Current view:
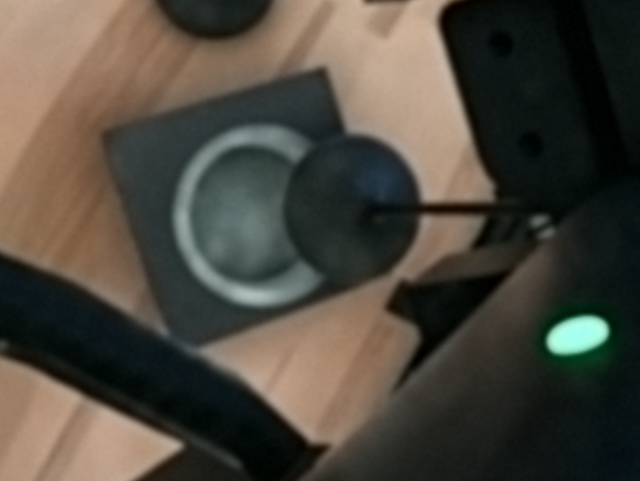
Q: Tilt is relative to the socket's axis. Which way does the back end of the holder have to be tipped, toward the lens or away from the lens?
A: Toward the lens
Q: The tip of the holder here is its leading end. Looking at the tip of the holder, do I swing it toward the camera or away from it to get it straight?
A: Away
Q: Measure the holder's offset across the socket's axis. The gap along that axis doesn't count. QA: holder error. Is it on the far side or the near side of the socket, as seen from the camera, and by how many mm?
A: Far side, 37.8 mm
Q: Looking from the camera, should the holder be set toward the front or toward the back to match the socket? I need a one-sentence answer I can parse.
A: It should be set toward the front.
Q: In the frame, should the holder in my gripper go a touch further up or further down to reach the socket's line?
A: down
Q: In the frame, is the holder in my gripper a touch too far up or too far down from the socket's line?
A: up
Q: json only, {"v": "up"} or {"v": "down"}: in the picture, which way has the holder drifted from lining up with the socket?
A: {"v": "up"}
